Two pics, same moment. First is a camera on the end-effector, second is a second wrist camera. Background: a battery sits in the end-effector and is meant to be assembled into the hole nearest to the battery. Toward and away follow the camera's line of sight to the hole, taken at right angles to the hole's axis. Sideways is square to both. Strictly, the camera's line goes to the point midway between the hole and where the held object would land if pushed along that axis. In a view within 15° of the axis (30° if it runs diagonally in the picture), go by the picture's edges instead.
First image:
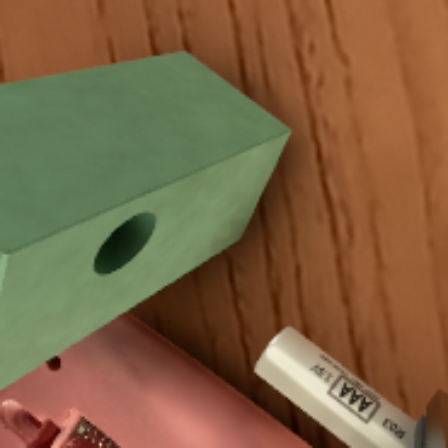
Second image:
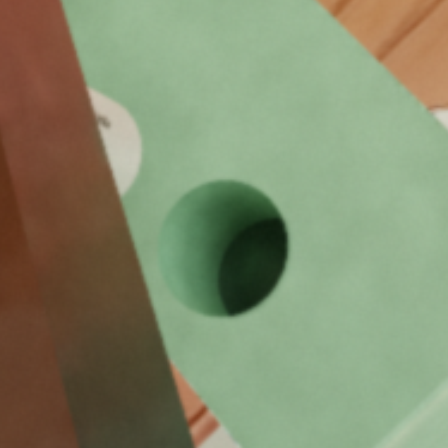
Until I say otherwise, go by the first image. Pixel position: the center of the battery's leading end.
(272, 348)
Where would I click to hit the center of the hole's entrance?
(126, 243)
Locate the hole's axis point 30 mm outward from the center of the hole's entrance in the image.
(247, 342)
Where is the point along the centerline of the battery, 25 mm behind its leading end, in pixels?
(380, 432)
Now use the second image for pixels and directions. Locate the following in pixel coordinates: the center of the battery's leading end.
(89, 154)
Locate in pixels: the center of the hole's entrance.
(221, 247)
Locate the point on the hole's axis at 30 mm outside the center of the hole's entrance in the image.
(121, 190)
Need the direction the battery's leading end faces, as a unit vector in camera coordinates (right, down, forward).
[0.37, 0.29, 0.89]
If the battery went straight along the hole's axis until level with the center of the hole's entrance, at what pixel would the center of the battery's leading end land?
(207, 225)
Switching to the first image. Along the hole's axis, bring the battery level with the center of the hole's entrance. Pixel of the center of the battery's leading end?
(137, 239)
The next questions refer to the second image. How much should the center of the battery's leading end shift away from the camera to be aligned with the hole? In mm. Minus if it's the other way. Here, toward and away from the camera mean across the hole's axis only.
-2.7
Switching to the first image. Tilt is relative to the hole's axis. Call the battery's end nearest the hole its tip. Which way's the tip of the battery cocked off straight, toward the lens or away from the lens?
Away
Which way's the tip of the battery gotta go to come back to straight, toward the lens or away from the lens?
Toward
